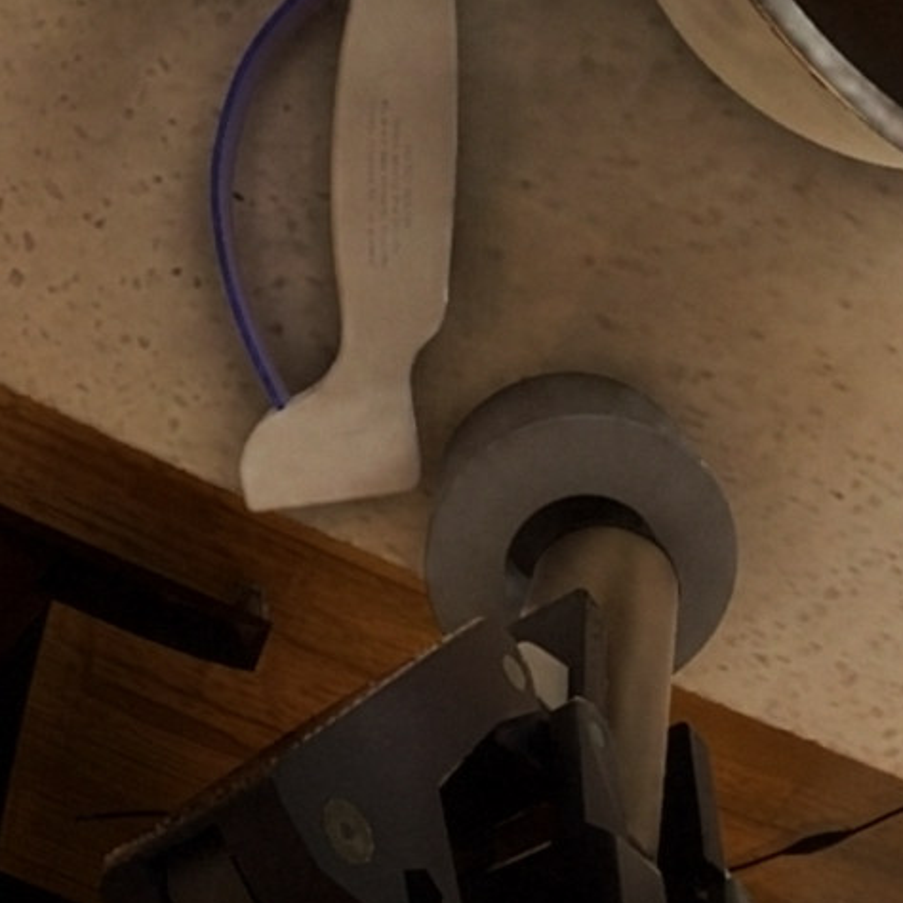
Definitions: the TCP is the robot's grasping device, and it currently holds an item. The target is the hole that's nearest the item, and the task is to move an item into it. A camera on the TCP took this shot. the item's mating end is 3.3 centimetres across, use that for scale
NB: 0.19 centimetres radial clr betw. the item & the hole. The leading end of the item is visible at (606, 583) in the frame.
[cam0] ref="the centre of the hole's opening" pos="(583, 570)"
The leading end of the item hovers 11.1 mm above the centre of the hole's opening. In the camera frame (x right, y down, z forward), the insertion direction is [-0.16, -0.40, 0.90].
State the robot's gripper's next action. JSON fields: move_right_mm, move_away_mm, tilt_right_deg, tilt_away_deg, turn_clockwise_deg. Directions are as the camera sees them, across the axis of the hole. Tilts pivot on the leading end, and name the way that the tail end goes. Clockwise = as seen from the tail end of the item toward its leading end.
{"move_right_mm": -4.1, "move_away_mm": 0.3, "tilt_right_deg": 15, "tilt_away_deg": -9, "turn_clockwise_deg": 0}

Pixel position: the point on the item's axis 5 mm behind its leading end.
(603, 596)

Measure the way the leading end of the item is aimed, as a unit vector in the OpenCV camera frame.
[0.07, -0.58, 0.81]

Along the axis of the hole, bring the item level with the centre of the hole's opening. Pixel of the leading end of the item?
(600, 564)
